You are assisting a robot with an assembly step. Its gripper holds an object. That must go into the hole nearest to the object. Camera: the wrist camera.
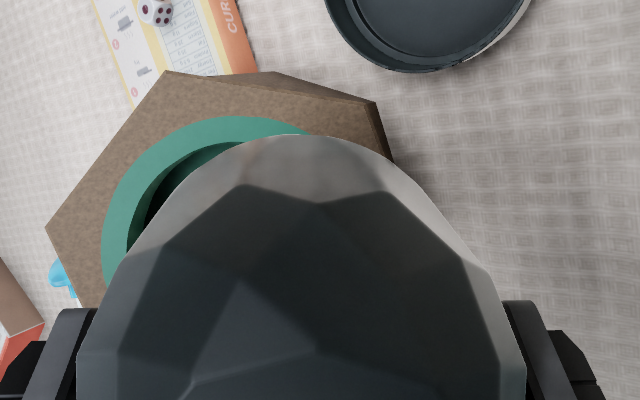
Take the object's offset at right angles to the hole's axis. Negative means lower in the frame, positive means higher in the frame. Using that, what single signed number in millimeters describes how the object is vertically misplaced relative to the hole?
+6 mm
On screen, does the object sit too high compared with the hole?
Yes
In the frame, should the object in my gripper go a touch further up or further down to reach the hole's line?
down
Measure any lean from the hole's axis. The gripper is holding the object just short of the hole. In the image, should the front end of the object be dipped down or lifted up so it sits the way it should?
down
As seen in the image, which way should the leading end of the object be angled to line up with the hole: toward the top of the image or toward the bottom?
bottom
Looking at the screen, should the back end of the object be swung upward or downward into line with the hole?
upward
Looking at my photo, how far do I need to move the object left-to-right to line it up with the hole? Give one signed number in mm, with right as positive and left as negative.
-19 mm
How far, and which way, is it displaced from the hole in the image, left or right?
19 mm right
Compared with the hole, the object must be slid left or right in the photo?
Left
